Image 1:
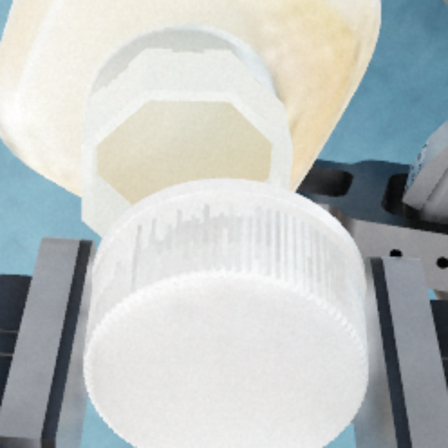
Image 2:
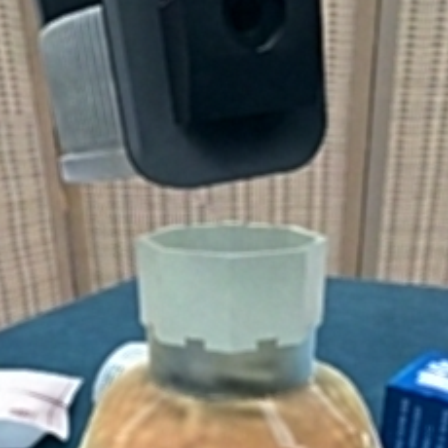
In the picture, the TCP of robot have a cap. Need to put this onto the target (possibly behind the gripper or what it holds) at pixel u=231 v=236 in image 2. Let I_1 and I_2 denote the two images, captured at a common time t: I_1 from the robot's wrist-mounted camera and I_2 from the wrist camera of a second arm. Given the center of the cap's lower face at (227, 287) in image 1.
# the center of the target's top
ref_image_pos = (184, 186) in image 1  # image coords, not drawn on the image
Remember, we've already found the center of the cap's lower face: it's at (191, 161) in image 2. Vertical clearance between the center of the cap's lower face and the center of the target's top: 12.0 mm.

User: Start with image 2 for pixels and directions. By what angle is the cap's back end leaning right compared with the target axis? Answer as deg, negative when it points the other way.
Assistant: -7.6
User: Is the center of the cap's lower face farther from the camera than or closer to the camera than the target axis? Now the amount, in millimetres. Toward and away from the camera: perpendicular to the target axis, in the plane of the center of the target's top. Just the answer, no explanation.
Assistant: Closer, 8.7 mm
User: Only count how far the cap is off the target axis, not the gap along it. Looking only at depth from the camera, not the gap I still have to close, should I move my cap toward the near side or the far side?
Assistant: Toward the far side.
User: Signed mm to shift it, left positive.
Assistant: -6.0 mm
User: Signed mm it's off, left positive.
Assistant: 6.0 mm
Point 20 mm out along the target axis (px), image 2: (231, 99)
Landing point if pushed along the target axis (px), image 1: (223, 240)
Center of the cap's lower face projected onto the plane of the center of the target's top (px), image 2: (193, 246)
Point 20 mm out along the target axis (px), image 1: (186, 265)
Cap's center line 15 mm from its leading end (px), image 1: (224, 367)
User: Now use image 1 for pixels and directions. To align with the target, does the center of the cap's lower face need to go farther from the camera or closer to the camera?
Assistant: Closer
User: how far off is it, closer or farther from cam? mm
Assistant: farther, 9.2 mm
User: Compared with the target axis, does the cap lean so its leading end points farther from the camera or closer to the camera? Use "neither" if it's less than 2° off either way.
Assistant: Closer
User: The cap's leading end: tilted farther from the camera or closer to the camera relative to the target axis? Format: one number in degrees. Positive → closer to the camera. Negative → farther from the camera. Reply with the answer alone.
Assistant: +6.6
